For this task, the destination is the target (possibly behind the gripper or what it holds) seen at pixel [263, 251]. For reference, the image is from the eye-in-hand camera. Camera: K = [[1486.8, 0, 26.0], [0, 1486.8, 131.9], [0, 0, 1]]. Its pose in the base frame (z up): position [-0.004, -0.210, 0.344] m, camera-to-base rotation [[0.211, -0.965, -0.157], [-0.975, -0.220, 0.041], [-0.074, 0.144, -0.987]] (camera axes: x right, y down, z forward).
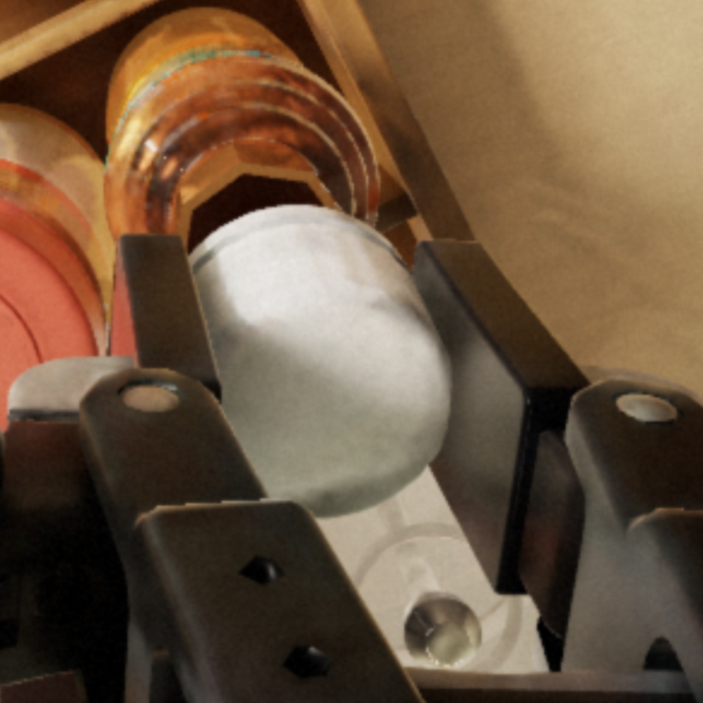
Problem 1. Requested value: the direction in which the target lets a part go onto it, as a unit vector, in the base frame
[0.00, 0.00, -1.00]

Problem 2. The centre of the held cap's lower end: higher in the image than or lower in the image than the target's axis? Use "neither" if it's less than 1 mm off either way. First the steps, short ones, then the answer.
Leading end at (289, 324), target at (263, 251)
Gap along the axis ≈ 22.7 mm
Pushed straight on, it lands at (272, 276)
Its miss has a component of 25.0 px toward the bottom of the picture
Scale that way ≈ 7.5 px/mm
Offset = 25.0 / 7.5 = 3.3 mm
So: lower

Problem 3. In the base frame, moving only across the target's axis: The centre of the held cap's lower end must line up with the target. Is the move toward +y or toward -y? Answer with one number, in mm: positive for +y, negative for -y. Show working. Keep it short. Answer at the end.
Move to the right ≈ -1.3 mm, along [0.21, -0.98, 0.00]
Move toward the bottom of the picture ≈ -3.3 mm, along [-0.98, -0.21, 0.00]
y: -1.3 × -0.98 + -3.3 × -0.21 = 2.0 mm
So: 2.0

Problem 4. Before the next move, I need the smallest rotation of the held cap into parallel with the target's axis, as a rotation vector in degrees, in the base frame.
[-6, 8, 0]

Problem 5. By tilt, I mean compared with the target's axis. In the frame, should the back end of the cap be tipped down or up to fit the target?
up

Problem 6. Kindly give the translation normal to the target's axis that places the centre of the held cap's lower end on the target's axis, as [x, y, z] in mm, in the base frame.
[3.0, 1.9, 0.0]

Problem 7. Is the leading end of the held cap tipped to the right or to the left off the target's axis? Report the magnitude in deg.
4° left

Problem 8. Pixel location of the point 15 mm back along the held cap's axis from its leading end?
(313, 384)

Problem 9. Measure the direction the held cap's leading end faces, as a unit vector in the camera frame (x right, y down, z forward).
[0.00, -0.31, 0.95]

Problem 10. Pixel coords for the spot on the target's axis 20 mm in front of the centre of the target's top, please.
(277, 289)

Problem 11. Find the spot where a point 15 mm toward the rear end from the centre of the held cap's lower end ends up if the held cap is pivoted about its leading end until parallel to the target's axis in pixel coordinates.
(304, 362)
